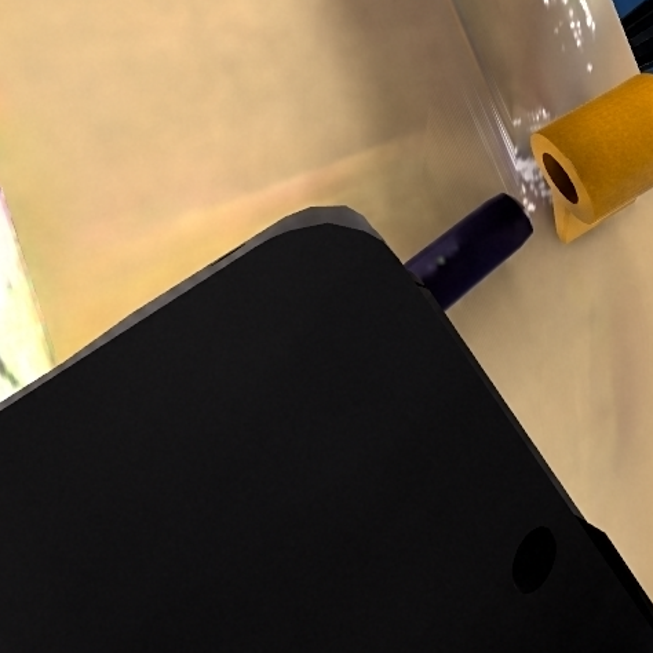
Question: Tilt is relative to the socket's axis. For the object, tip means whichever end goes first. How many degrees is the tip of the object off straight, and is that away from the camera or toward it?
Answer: 8°, away from the camera
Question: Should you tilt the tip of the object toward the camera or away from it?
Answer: toward
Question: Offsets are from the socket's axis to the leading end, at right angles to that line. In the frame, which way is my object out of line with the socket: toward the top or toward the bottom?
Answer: bottom
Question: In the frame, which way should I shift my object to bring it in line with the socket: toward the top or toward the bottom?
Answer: top
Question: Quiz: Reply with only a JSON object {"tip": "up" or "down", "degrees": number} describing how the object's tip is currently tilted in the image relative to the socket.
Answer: {"tip": "up", "degrees": 7}
